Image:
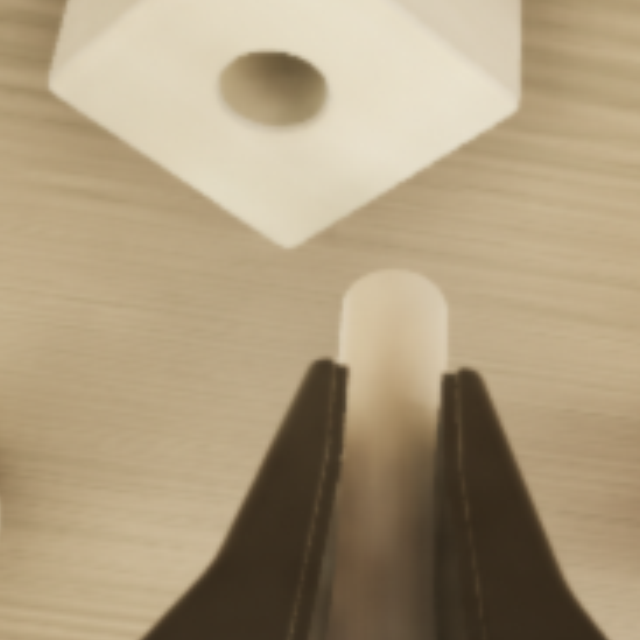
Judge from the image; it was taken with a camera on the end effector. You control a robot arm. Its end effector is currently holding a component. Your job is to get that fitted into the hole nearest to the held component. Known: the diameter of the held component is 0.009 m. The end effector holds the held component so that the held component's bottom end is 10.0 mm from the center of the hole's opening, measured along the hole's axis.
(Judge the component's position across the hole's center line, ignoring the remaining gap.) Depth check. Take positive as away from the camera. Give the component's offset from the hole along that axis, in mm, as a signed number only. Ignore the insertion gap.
+14.3

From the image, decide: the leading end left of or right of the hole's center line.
right

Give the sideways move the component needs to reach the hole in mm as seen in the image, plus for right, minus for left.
-12.2 mm

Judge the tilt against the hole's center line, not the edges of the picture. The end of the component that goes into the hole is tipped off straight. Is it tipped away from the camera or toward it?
away

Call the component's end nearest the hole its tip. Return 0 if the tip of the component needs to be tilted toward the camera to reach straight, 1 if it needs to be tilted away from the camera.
0
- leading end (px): (394, 307)
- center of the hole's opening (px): (272, 95)
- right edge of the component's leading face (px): (446, 312)
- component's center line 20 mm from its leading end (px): (387, 470)
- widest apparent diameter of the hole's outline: 112 px
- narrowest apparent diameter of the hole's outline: 79 px
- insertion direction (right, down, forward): [0.10, -0.75, 0.66]
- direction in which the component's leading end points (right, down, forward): [0.09, -0.61, 0.79]
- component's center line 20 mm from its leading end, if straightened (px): (381, 501)
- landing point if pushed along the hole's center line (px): (400, 221)
